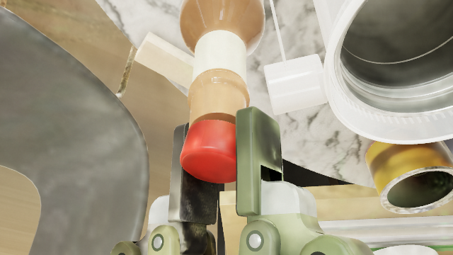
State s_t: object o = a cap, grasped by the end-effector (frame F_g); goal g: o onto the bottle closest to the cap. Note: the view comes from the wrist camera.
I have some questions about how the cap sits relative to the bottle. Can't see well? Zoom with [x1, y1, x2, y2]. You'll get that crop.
[170, 60, 280, 170]
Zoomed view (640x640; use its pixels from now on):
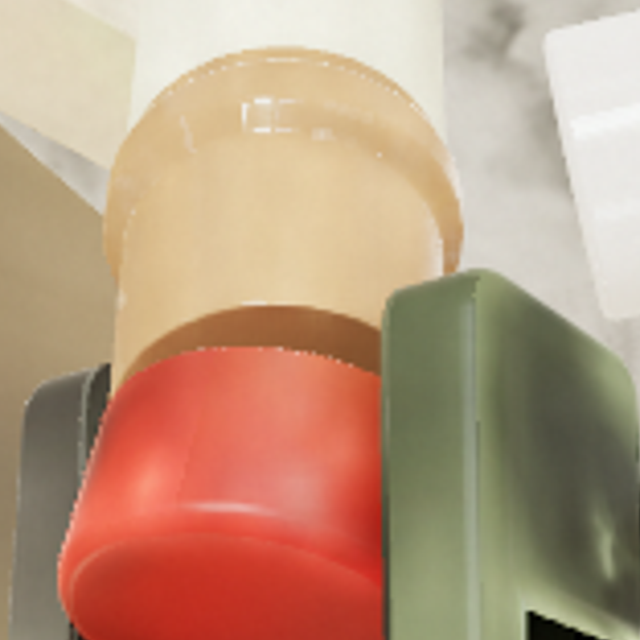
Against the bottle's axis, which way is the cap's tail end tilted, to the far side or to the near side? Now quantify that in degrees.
10 degrees to the far side
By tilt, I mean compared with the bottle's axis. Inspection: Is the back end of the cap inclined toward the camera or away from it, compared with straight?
The back end is inclined 10° away from the camera.
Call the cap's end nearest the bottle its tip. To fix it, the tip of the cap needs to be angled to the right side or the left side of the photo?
It needs to be angled to the left side.
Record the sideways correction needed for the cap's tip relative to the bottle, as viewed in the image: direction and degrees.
Left, 8°
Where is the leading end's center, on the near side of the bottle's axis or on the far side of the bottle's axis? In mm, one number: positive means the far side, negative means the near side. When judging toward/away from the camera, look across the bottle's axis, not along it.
0
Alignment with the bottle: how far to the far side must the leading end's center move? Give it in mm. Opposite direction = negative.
0
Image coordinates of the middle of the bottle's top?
(278, 431)
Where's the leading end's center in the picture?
(286, 463)
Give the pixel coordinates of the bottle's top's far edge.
(277, 544)
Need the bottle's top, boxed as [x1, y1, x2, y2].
[109, 305, 448, 541]
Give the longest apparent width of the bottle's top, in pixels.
339
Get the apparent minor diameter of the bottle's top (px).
236
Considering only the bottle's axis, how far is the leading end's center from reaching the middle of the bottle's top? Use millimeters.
3 mm
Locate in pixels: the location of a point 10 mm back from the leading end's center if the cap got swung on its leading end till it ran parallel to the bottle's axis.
(285, 583)
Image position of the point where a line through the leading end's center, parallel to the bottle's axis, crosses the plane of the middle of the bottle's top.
(286, 431)
